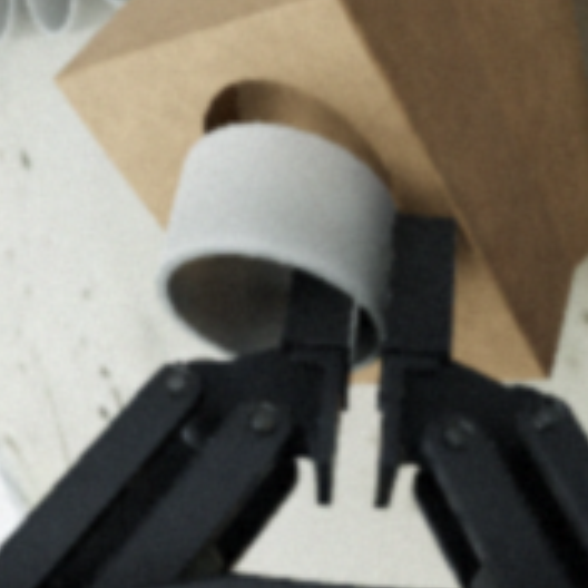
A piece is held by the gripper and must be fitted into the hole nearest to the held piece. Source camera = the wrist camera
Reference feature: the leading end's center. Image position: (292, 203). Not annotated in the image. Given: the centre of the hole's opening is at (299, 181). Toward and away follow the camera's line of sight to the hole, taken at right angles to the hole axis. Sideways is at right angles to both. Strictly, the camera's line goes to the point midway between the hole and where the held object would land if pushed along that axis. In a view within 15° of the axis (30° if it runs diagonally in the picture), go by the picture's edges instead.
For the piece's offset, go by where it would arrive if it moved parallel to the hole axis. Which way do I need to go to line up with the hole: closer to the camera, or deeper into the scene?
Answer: Deeper into the scene.

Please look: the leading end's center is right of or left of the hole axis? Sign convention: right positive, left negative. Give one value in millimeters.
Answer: 0.6
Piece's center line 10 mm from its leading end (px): (282, 266)
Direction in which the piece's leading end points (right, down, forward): [0.05, -0.76, 0.65]

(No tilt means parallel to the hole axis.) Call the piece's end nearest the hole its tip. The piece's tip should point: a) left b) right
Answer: b
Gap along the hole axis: 5.5 mm
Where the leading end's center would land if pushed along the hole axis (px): (307, 176)
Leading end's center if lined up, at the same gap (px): (284, 208)
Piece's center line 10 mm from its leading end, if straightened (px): (263, 257)
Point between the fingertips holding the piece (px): (379, 232)
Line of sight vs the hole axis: 50°

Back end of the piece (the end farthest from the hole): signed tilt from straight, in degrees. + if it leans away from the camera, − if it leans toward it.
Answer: 3°
